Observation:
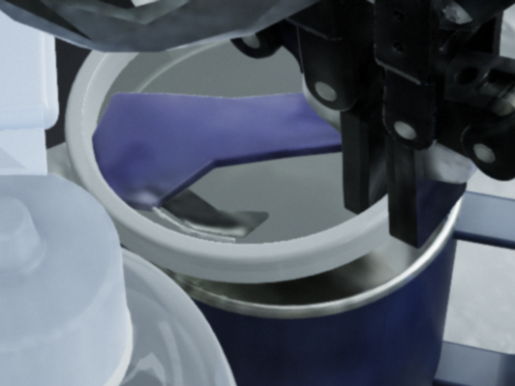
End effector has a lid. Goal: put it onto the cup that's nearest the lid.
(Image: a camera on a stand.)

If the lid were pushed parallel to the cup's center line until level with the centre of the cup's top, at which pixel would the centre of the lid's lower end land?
[258, 164]
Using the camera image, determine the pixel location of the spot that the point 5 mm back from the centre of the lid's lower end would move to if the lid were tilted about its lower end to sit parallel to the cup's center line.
[259, 116]
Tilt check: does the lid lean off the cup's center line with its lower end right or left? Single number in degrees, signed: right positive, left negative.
+5
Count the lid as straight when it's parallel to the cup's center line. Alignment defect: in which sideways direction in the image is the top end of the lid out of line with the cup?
Left
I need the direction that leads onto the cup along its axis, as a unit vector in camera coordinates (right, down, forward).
[-0.01, 0.61, 0.79]
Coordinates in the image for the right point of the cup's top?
[468, 169]
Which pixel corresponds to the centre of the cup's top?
[284, 163]
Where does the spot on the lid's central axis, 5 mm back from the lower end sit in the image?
[257, 116]
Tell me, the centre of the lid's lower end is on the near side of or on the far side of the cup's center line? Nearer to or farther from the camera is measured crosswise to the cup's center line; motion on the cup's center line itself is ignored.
Near side
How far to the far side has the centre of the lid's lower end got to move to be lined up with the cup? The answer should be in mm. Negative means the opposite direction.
+1
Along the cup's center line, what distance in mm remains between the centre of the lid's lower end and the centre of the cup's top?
12 mm
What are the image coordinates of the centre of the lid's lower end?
[259, 130]
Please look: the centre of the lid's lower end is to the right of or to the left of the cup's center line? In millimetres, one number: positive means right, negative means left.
-6
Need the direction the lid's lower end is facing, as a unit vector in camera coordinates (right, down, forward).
[0.07, 0.62, 0.78]
